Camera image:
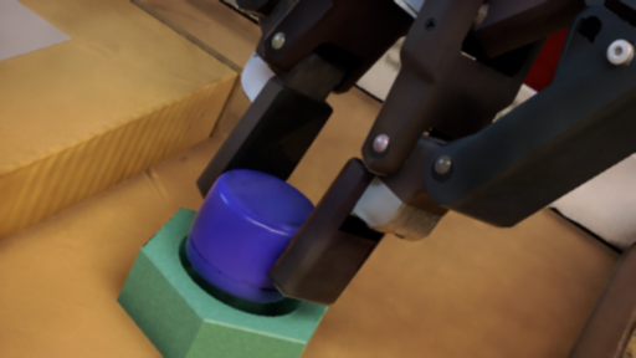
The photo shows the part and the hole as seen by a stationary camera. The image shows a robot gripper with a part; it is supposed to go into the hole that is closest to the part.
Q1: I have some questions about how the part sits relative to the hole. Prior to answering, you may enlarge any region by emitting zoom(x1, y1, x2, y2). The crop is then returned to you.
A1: zoom(130, 98, 390, 358)
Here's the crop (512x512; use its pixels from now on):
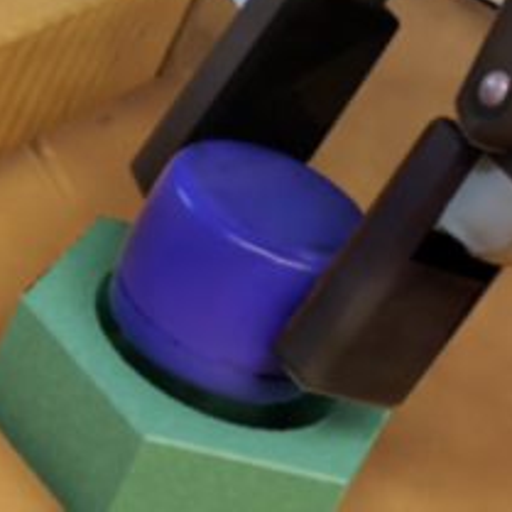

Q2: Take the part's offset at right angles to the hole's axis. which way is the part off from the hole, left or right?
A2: left

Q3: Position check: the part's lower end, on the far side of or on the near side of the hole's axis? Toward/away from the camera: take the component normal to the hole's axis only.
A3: Near side
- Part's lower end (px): (212, 333)
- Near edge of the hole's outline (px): (186, 406)
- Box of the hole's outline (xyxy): [94, 258, 339, 429]
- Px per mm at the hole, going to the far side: 3.9
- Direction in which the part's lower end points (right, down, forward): [-0.41, 0.81, 0.41]
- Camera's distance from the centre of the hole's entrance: 33.1 cm
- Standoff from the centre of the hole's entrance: 2 mm
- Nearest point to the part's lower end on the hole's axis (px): (224, 331)
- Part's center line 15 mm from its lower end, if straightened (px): (258, 242)
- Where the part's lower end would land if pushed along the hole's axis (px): (207, 343)
